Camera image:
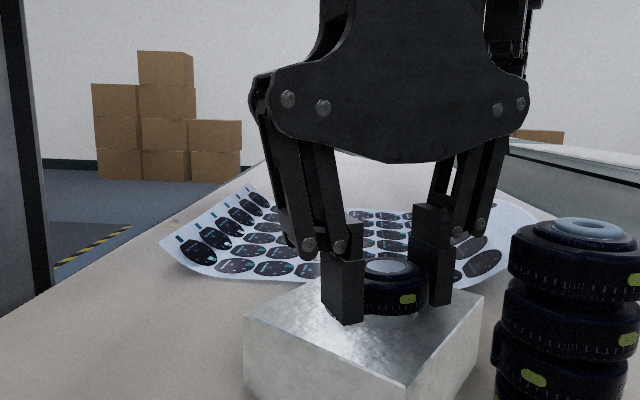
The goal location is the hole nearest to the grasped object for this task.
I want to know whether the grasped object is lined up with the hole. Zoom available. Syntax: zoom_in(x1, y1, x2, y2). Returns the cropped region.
zoom_in(280, 180, 500, 400)
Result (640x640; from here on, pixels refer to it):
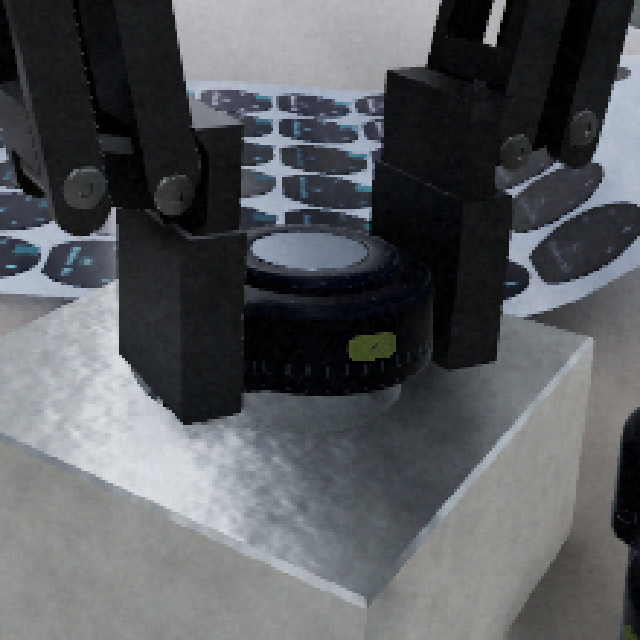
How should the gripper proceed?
Swing the grasped object's tail end 3° right and 2° towards the camera, pivoting on its lower end. Shift the grasped object 4.2 mm left and 1.0 mm away from the camera. Then push it straight in.
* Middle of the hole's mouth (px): (264, 367)
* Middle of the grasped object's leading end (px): (301, 346)
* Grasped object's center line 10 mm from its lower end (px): (302, 267)
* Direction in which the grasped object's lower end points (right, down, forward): [0.01, 0.99, 0.16]
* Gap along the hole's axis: 3.8 mm
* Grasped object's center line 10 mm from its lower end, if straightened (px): (306, 268)
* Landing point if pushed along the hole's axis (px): (299, 374)
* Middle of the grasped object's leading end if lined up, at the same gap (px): (266, 339)
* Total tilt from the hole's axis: 4°
